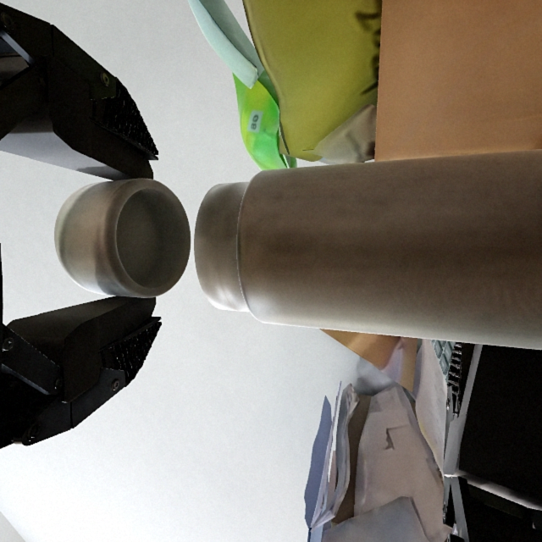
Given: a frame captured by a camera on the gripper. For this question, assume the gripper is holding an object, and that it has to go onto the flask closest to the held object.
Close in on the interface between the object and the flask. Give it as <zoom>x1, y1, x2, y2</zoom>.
<zoom>40, 90, 320, 370</zoom>
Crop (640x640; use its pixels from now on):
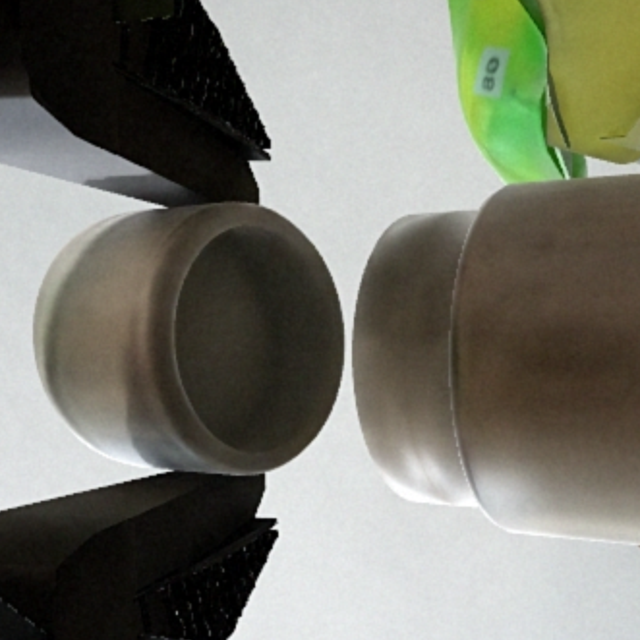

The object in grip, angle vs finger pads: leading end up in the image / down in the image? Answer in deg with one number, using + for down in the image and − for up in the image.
-1

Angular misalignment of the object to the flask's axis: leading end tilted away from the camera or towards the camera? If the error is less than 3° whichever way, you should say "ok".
ok

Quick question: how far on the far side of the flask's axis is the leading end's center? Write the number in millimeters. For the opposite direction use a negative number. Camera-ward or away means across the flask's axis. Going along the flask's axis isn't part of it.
12.9

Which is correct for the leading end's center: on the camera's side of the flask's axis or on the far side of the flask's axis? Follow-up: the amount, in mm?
12.9 mm to the far side
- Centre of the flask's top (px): (427, 360)
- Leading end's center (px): (268, 341)
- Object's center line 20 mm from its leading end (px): (201, 340)
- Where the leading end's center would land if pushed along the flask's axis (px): (455, 339)
